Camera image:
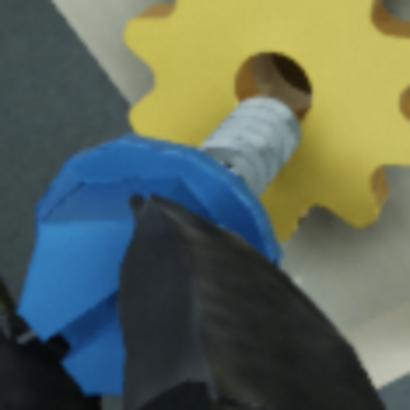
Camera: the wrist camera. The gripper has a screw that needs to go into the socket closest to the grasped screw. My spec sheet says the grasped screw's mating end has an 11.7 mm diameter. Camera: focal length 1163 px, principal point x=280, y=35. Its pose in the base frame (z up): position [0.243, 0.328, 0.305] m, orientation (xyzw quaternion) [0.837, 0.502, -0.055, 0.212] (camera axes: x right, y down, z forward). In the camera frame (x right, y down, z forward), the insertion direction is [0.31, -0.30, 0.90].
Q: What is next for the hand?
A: Shift the screw 0.7 mm to the left and 5.0 mm toward the top of the picture. Then push it straight in.
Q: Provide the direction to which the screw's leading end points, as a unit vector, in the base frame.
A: [-0.01, 0.01, -1.00]
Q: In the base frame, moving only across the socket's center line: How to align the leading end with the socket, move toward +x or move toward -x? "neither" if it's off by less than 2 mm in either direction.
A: -x
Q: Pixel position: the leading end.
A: x=271, y=126
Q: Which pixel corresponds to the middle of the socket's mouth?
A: x=272, y=91
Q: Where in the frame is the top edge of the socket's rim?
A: x=272, y=52
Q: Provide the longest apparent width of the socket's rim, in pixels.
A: 82
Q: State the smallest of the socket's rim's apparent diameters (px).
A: 72
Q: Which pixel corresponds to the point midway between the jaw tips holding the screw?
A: x=112, y=266
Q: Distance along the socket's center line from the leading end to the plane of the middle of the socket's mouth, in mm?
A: 2.7 mm
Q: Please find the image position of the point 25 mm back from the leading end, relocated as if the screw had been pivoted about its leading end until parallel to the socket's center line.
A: x=216, y=191
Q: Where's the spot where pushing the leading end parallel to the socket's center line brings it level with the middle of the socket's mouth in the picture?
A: x=276, y=120
